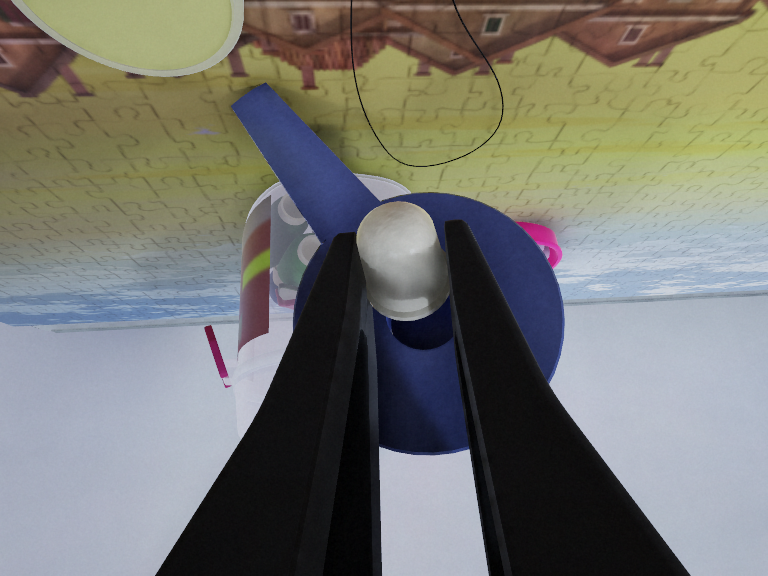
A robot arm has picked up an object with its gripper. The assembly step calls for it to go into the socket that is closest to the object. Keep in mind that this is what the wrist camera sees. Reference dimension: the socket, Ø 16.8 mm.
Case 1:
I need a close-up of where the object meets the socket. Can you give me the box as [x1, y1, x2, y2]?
[340, 200, 540, 400]
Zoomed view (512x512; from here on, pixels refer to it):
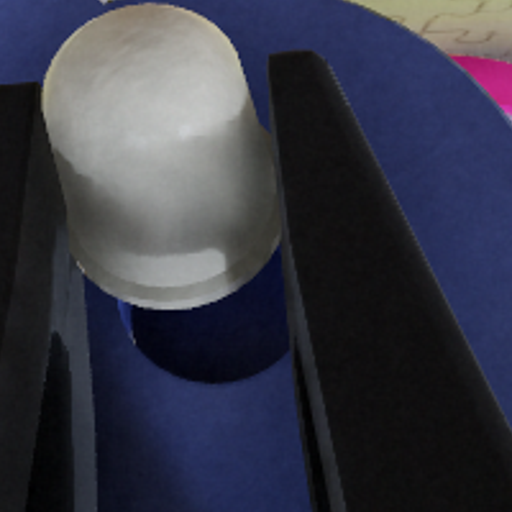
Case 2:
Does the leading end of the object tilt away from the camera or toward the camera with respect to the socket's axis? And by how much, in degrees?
7° toward
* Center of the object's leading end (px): [173, 202]
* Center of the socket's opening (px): [214, 286]
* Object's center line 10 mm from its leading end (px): [152, 132]
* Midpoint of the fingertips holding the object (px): [162, 113]
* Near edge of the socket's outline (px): [235, 381]
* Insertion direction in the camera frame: [0.13, 0.30, 0.94]
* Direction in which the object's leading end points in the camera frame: [0.17, 0.41, 0.90]
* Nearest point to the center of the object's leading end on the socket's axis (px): [196, 197]
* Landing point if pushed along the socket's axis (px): [195, 290]
